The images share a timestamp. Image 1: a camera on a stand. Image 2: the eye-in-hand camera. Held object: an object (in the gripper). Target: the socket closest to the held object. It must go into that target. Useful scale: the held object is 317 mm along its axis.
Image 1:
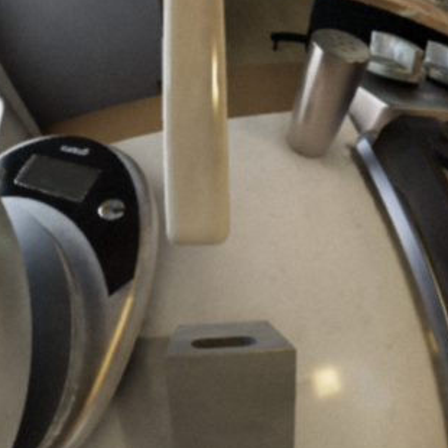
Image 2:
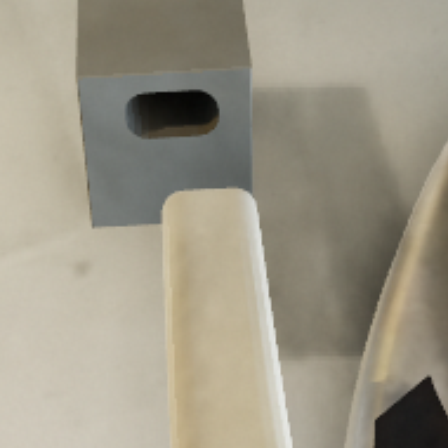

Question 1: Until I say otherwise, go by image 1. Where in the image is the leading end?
x=199, y=245

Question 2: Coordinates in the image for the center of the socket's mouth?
x=224, y=342

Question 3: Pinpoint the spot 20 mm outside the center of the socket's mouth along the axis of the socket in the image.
x=220, y=261

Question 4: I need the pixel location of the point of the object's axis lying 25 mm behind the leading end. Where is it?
x=195, y=142

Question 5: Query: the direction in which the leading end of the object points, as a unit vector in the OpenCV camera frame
[0.03, 0.97, 0.25]

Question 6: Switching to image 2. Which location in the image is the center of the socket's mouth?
x=172, y=114

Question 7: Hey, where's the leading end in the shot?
x=208, y=203

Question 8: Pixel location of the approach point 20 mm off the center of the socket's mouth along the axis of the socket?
x=176, y=189

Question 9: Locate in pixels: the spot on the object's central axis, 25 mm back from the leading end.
x=217, y=291

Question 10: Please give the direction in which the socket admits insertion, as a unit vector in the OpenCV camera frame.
[-0.02, -0.65, 0.76]

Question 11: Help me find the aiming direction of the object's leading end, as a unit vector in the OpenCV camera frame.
[-0.01, -0.50, 0.86]

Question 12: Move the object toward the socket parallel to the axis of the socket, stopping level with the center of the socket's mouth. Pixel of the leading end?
x=200, y=112

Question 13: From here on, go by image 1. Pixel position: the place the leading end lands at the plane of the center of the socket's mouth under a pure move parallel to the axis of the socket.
x=204, y=343

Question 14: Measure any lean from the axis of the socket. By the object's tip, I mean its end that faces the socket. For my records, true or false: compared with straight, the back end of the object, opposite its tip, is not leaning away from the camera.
True

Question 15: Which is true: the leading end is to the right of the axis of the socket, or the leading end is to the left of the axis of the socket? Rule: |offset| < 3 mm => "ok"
left

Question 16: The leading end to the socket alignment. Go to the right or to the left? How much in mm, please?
4.9 mm right

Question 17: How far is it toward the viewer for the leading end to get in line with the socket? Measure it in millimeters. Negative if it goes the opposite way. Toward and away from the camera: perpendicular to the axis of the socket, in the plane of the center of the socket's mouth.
-0.1

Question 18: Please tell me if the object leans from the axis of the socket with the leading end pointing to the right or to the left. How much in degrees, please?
0 degrees

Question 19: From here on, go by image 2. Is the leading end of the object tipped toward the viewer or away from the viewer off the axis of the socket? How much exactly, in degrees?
10 degrees away
